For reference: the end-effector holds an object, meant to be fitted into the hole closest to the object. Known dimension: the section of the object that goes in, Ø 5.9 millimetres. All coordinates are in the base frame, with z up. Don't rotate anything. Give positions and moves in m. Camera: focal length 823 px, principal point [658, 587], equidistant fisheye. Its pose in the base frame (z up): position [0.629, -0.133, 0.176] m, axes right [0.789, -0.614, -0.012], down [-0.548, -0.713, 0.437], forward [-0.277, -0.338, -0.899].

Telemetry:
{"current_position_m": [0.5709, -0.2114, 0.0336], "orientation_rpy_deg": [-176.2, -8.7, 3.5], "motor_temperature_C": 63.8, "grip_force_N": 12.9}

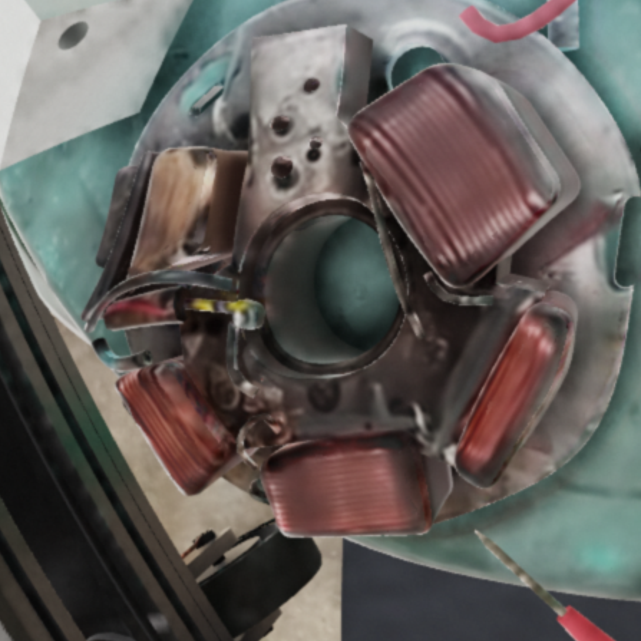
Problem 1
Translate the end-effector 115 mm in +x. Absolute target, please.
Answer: [0.6859, -0.2114, 0.0336]

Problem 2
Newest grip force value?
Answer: 12.9 N

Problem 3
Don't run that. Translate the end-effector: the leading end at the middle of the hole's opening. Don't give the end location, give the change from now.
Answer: [0.0052, 0.1265, 0.0052]
